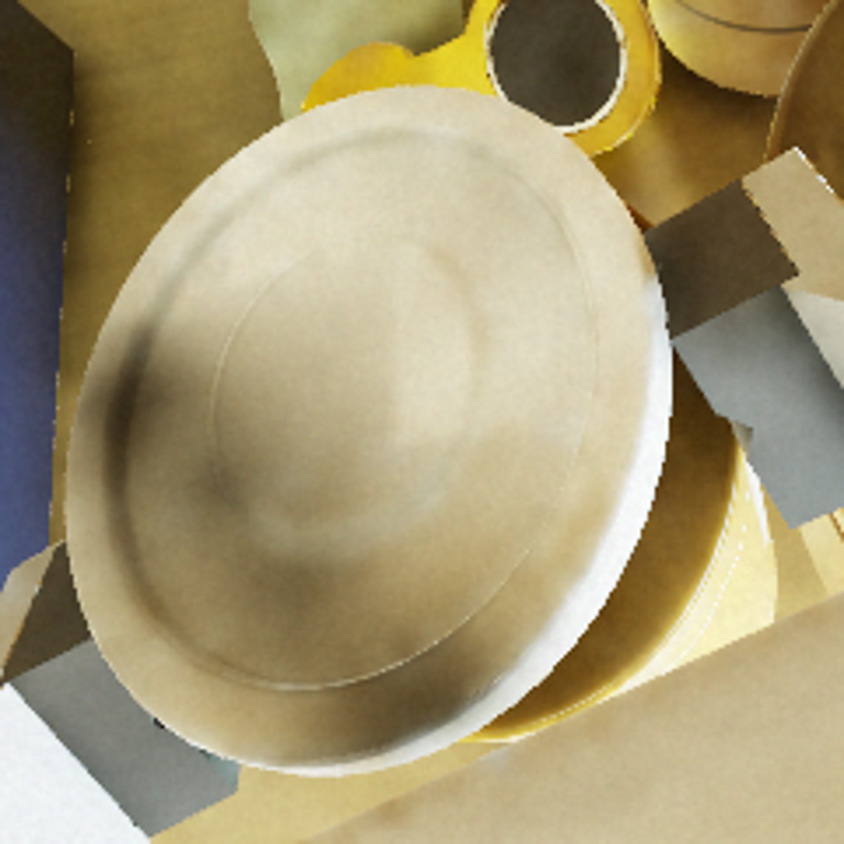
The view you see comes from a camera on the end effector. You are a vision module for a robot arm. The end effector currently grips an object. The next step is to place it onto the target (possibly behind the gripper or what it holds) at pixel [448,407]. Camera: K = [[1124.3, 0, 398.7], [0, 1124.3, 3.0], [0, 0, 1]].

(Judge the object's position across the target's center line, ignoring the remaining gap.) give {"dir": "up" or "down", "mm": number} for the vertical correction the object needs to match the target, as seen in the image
{"dir": "up", "mm": 1}
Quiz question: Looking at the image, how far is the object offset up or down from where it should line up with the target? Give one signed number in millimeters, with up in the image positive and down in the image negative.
-1 mm
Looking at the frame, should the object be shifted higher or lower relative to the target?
Higher
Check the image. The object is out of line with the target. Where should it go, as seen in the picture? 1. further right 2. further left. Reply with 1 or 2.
1
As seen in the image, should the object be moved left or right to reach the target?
Right
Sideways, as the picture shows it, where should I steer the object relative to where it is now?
Further right
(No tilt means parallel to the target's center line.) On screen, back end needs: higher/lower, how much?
Lower, 7°
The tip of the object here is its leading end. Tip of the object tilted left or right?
Right
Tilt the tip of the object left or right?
Left
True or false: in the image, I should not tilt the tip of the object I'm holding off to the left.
False
